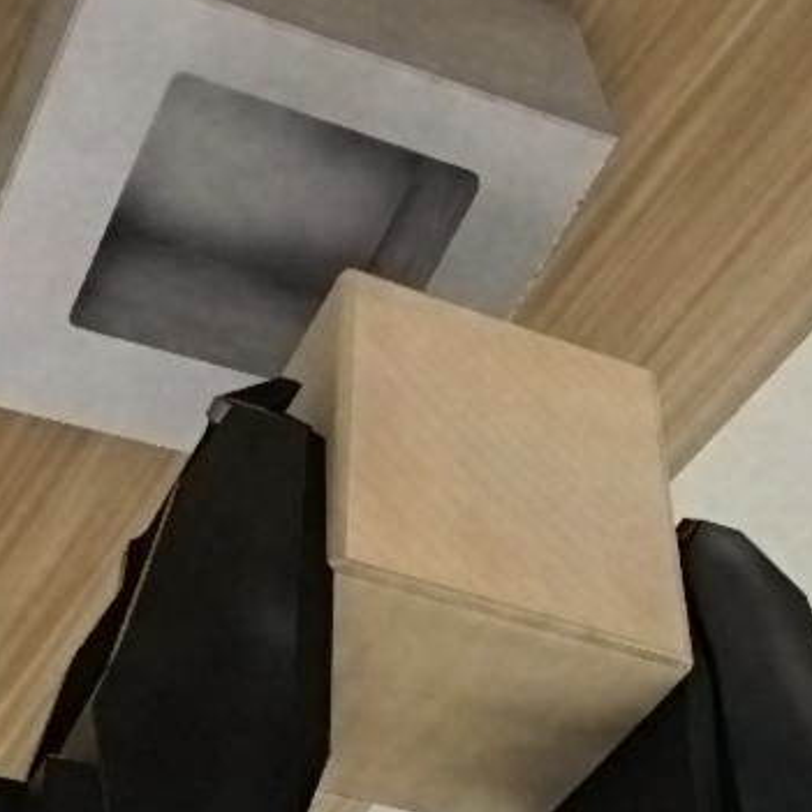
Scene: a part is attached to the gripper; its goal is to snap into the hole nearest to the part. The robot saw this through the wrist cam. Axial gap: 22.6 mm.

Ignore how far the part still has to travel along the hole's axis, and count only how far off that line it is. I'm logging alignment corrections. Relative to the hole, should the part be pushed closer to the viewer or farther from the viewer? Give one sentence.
It should be pushed closer to the viewer.
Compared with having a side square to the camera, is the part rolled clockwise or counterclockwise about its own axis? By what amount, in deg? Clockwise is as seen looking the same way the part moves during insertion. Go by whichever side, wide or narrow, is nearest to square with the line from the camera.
25° clockwise
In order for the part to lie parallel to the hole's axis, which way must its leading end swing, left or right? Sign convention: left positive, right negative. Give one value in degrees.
7
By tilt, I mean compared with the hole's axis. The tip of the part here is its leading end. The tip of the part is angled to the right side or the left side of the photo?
It is angled to the right side.
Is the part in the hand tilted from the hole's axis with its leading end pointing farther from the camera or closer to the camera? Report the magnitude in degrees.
6° closer
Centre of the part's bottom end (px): (437, 423)
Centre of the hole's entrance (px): (275, 249)
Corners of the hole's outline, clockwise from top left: (174, 69), (492, 173), (361, 403), (62, 324)
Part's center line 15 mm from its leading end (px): (439, 558)
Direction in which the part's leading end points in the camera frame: [-0.03, -0.67, 0.75]
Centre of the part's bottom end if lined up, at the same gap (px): (286, 402)
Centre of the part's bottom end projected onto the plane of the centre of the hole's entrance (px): (411, 271)
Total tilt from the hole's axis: 9°
